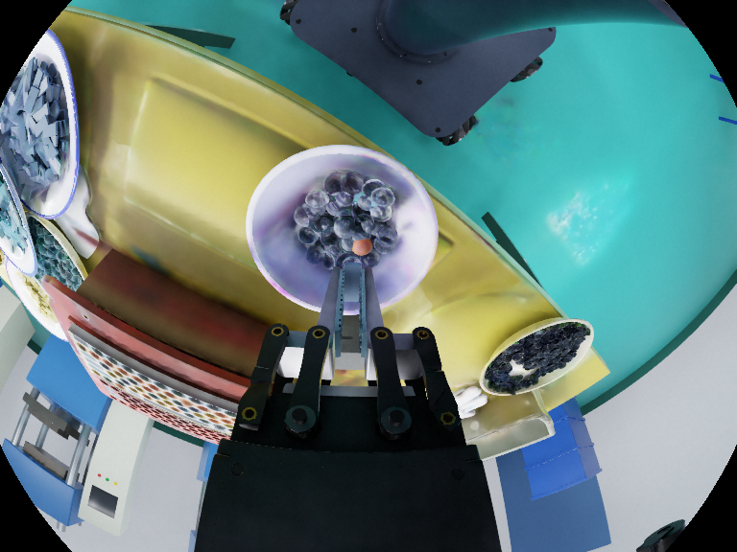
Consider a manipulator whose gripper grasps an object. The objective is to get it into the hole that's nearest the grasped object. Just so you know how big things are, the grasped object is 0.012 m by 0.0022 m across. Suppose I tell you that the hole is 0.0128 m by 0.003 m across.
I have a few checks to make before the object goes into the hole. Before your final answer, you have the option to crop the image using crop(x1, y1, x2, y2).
crop(290, 240, 400, 350)
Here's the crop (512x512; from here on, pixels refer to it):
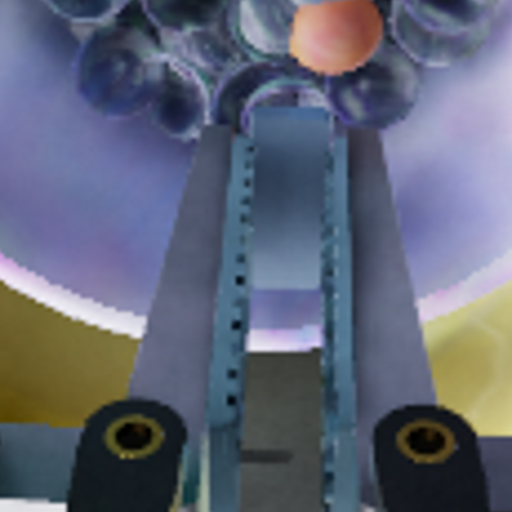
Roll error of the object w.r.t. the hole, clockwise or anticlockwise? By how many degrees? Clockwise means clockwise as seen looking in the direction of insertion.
0°
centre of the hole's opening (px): (257, 456)
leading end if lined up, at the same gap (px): (271, 303)
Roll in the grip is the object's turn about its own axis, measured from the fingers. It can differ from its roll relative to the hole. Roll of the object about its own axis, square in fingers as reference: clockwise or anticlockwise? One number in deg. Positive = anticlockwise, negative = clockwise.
2
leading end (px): (286, 285)
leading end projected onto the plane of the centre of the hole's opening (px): (270, 439)
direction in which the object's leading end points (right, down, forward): [-0.06, 0.78, 0.62]
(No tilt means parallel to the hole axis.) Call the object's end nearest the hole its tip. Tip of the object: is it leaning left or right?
Right.
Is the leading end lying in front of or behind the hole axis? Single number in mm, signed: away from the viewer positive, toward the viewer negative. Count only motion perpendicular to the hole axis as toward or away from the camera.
4
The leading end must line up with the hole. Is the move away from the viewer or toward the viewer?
toward
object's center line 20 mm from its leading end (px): (288, 189)
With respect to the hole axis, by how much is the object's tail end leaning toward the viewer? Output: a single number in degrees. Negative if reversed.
-1
